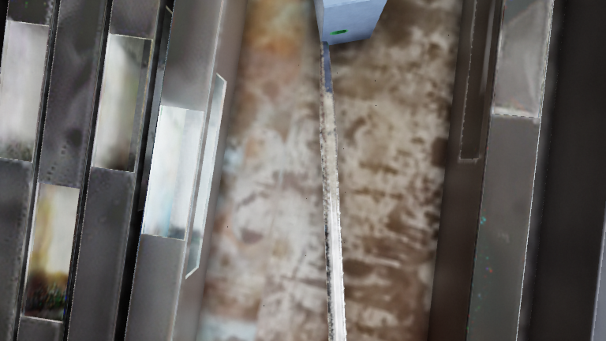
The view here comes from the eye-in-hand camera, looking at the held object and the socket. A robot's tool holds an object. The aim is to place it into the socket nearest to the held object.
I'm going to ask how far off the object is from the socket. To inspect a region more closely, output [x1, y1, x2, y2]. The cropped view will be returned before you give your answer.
[280, 10, 380, 110]
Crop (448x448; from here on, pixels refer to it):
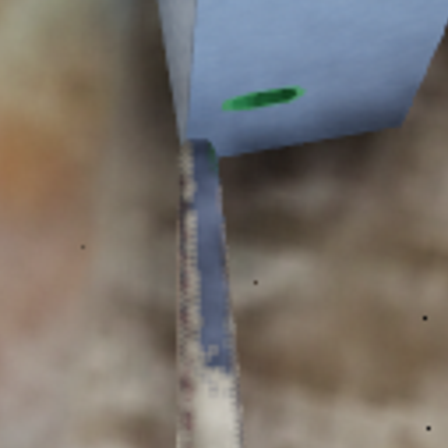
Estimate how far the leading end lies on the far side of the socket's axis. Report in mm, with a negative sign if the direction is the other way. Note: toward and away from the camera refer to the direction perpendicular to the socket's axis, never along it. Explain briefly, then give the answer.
Leading end at [197, 142], socket at [264, 99]
Gap along the axis ≈ 2.3 mm
Pushed straight in, it lands at [193, 118]
Its miss has a component of 4.7 px away from the camera
Scale that way ≈ 3.56 px/mm
Offset = 4.7 / 3.56 = 1.3 mm
=> 1.3
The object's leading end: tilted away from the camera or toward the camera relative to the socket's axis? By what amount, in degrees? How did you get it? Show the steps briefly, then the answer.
If it were straight, the object would be seen about 72° from end-on
It's seen about 51° from end-on
Its back end leans 72 - 51 = 21° toward the camera, so its leading end points away from the camera
=> 21° away
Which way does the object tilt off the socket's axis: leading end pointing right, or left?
right
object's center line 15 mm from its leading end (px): [203, 273]
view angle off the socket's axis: 71°
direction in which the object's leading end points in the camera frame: [-0.02, -0.94, 0.34]
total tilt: 22°
